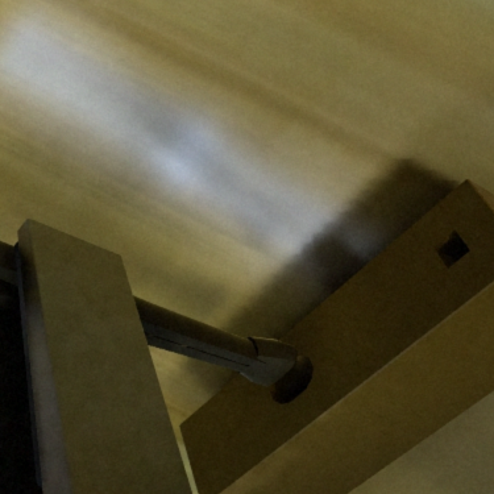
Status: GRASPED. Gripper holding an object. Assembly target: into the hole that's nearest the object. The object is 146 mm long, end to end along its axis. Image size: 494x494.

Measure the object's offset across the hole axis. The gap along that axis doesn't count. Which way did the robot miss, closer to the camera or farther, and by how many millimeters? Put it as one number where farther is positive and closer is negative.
-2.5 mm

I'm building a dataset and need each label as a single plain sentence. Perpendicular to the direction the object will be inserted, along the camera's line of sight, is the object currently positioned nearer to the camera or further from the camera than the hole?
It is positioned nearer to the camera.

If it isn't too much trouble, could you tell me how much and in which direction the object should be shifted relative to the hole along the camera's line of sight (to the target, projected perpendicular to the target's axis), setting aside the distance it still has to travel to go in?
2.5 mm away from the camera

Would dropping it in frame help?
Yes
